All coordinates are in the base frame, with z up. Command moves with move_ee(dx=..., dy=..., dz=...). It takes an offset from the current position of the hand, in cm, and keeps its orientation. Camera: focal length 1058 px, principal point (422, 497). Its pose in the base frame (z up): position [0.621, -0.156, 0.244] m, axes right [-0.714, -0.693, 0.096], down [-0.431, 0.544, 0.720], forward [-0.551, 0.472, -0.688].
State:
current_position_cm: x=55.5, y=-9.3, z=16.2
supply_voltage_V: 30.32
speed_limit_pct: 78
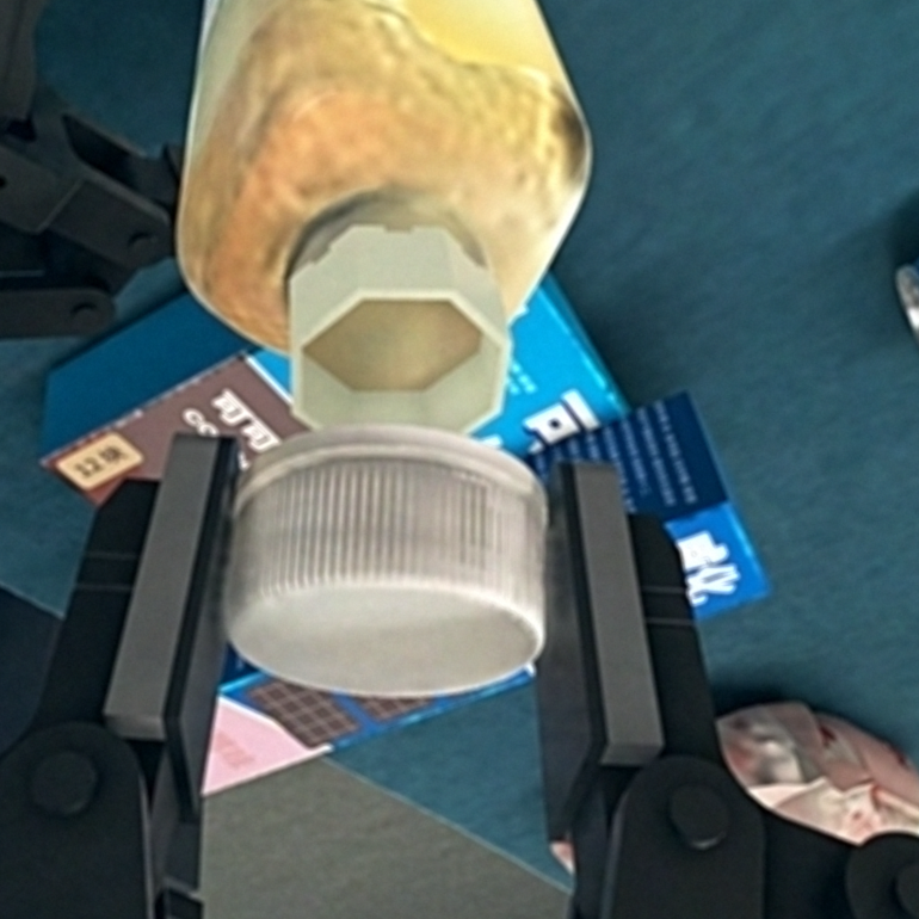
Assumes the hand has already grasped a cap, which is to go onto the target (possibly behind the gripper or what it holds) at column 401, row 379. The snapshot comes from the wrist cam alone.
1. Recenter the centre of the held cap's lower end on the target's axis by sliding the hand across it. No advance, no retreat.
move_ee(dx=-0.2, dy=-0.2, dz=0.0)
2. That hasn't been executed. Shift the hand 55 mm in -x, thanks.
move_ee(dx=-5.5, dy=0.0, dz=0.0)
